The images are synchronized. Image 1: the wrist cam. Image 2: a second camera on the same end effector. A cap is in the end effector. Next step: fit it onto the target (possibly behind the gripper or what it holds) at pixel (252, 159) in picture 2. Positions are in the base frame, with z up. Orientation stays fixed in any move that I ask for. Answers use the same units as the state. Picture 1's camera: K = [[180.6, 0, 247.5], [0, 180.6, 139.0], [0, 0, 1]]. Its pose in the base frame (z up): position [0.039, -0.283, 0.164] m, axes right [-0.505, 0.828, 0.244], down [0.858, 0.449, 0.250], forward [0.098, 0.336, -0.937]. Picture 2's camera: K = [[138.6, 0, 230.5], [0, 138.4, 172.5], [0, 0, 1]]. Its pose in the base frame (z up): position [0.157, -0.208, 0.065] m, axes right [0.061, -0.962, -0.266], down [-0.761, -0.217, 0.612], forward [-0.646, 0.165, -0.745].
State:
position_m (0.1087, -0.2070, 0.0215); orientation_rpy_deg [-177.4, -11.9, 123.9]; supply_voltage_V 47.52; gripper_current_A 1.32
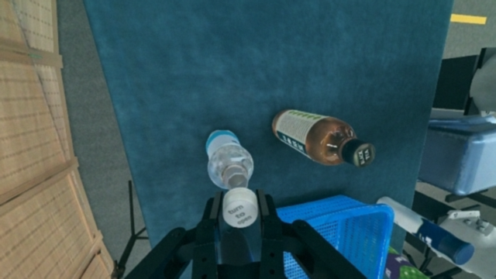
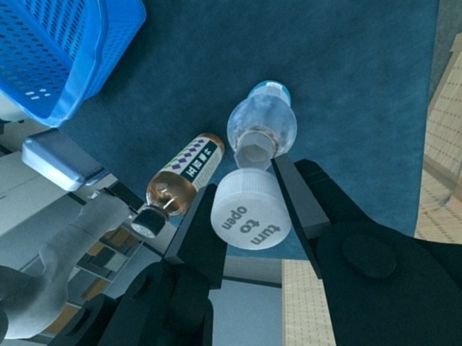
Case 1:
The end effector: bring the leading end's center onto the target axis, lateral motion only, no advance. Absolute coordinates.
(0.1064, -0.2034, 0.0215)
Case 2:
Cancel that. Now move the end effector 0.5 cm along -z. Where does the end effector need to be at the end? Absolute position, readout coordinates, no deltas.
(0.1087, -0.2070, 0.0165)
